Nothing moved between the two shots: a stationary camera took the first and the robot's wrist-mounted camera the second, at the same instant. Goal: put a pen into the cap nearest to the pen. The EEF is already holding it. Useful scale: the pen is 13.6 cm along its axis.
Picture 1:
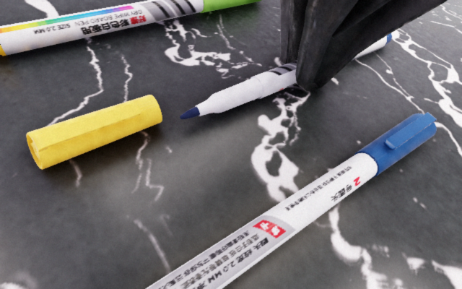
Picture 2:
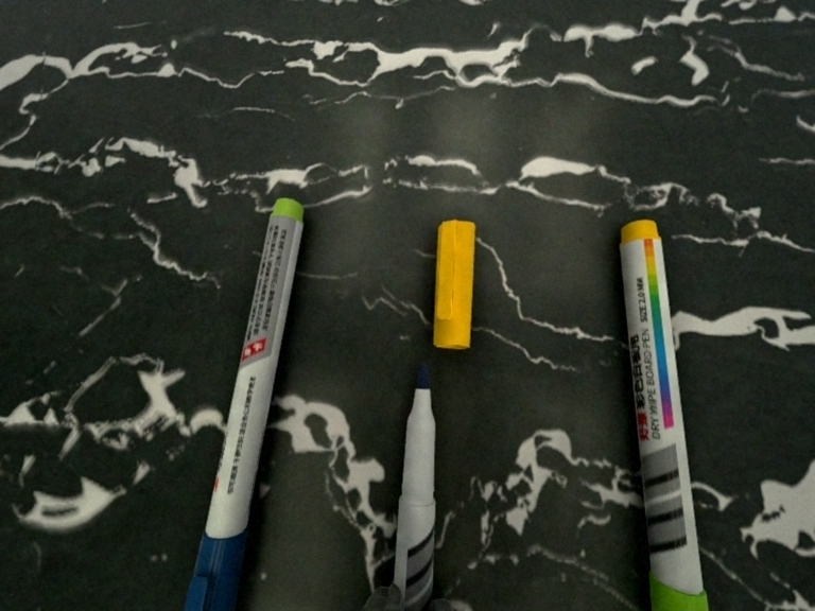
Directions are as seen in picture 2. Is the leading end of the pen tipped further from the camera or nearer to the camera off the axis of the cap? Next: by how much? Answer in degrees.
0.4° nearer
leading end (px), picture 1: [179, 118]
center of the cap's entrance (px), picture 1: [155, 108]
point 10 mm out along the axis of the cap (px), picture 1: [179, 100]
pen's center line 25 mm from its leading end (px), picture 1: [233, 96]
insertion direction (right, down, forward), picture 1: [-0.81, 0.38, -0.45]
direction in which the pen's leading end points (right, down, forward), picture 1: [-0.80, 0.39, -0.46]
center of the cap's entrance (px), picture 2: [451, 346]
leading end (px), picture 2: [424, 363]
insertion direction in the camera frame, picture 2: [0.08, -0.97, 0.23]
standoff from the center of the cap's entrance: 6 mm
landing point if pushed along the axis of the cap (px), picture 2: [425, 344]
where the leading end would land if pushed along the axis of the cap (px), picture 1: [165, 123]
